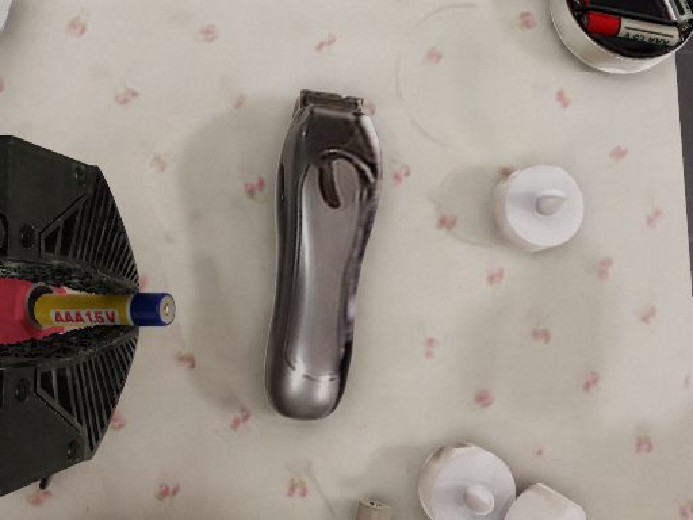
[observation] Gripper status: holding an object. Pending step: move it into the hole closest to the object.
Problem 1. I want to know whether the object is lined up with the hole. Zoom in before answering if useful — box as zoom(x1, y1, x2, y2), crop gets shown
zoom(0, 230, 170, 400)
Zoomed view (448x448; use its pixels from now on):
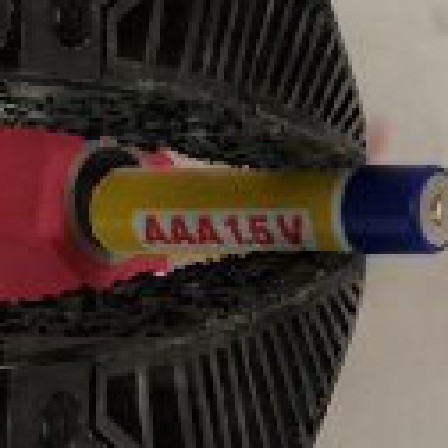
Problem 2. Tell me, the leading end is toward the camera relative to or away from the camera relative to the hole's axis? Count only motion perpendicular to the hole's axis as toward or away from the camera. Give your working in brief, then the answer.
Leading end at (117, 211), hole at (113, 199)
Gap along the axis ≈ 3.9 mm
Pushed straight in, it lands at (90, 213)
Its miss has a component of 23.7 px toward the camera
Scale that way ≈ 6.09 px/mm
Offset = 23.7 / 6.09 = 3.9 mm
=> toward
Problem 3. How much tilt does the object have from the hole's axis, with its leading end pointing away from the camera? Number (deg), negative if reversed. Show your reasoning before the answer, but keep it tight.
Leading end at (117, 211)
30 mm back along its center line: (335, 209)
If it were straight, that would be at (334, 193)
The difference has a component of 0.4 px toward the camera
At about 5.31 px/mm, that's 0.4 / 5.31 = 0.1 mm
Its tail end leans asin(0.1 / 30) = 0° that way
=> 0
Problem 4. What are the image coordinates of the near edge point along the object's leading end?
(85, 213)
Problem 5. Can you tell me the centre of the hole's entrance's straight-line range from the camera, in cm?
23.3 cm
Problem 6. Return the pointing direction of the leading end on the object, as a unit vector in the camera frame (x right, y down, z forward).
[-0.96, 0.03, 0.29]
